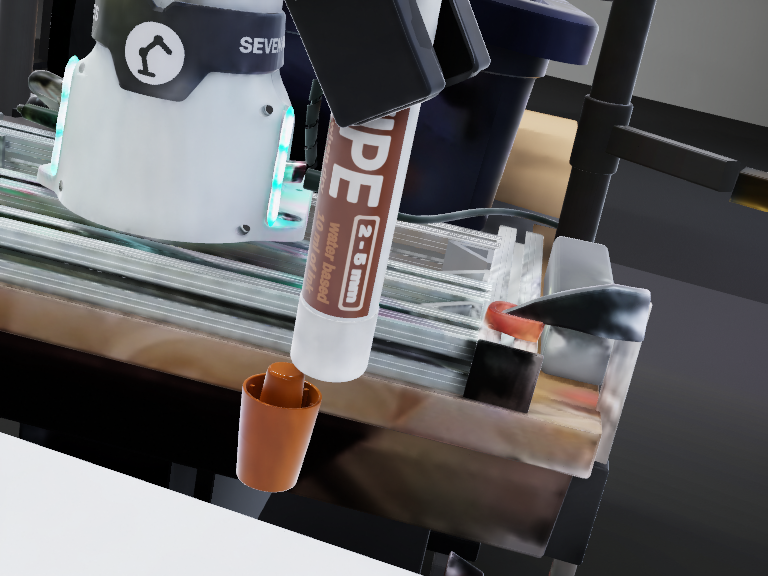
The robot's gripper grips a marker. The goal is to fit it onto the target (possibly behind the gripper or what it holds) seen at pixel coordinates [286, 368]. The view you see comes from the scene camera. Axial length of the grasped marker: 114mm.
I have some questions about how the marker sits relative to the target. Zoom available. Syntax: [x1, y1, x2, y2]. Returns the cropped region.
[200, 220, 420, 440]
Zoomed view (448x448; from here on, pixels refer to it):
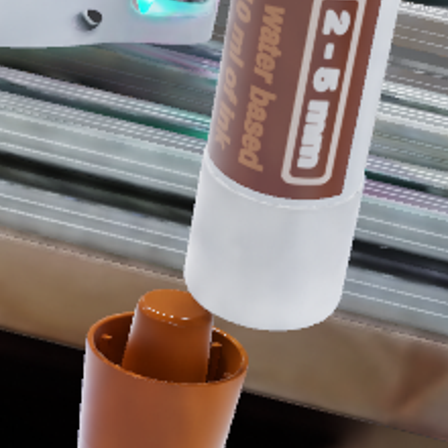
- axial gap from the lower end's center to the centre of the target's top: 4 mm
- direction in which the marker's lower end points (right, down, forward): [-0.18, 0.85, 0.50]
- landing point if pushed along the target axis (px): [255, 319]

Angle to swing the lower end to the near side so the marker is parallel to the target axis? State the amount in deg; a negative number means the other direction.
11

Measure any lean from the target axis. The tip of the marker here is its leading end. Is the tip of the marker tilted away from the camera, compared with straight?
Yes
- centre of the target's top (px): [176, 303]

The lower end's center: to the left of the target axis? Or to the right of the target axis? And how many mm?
right, 9 mm
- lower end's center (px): [262, 284]
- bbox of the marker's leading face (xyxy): [183, 240, 339, 331]
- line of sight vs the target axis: 66 degrees
